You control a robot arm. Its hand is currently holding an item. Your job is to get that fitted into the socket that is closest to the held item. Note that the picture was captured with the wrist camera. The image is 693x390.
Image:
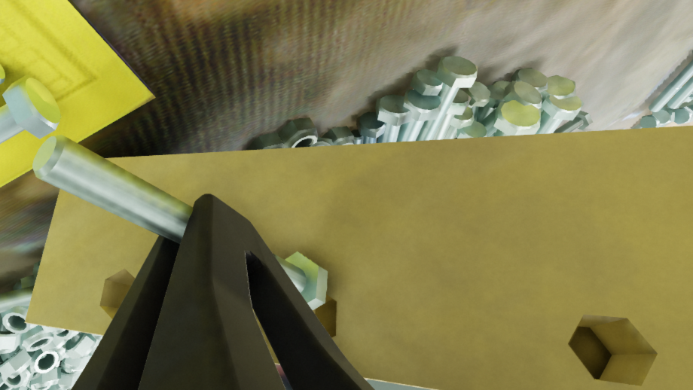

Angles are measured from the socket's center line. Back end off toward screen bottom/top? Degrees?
Toward screen top, 3°

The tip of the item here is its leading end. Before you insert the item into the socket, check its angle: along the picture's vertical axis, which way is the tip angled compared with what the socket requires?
Down

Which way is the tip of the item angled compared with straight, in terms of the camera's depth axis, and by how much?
Toward the camera, 18°

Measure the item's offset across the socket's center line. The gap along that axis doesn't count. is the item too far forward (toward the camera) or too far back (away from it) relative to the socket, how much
too far back, 2.0 mm

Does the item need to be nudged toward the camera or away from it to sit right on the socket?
Toward it

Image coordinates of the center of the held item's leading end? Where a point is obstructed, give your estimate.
[305, 287]

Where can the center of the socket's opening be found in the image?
[308, 315]

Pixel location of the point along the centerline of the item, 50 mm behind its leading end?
[162, 213]

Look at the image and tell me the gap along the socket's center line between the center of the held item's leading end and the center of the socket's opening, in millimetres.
2.6 mm

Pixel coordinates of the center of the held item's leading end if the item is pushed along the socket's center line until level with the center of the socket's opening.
[308, 288]
